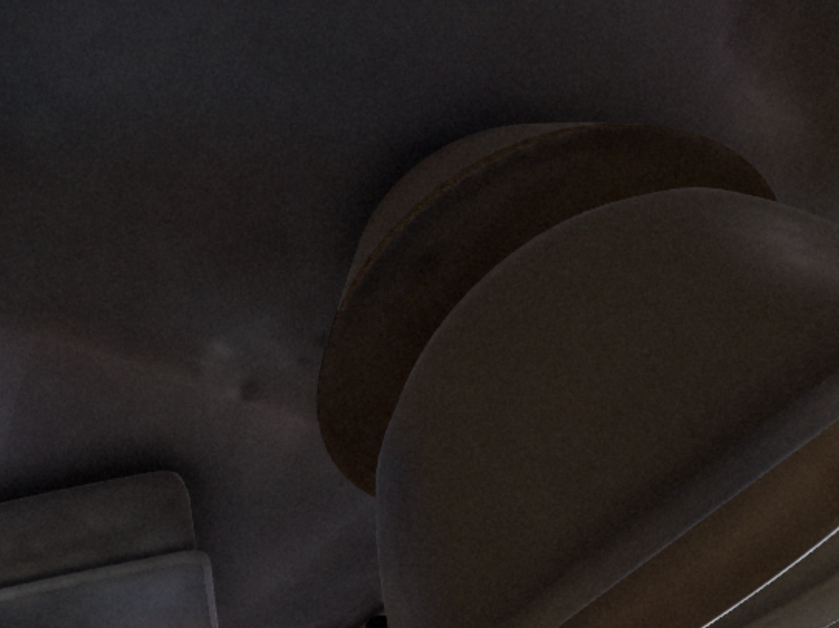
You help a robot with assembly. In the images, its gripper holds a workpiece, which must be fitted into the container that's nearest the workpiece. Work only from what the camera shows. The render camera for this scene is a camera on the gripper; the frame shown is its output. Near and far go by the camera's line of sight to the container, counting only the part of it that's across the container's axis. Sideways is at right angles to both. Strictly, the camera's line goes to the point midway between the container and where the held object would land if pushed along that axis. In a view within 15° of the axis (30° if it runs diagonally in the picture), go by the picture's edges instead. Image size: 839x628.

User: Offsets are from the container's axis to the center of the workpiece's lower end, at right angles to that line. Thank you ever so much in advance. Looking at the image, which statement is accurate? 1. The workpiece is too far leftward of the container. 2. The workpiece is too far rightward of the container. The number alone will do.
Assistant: 1
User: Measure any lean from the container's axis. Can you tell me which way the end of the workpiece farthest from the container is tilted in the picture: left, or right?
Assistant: Right
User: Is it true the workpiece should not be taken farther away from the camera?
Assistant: No
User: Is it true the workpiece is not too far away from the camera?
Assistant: Yes
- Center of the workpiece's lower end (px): [587, 380]
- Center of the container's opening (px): [577, 361]
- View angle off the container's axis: 56 deg
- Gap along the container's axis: 13.2 mm
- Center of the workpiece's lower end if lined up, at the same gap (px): [602, 398]
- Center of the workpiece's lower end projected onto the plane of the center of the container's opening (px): [561, 342]
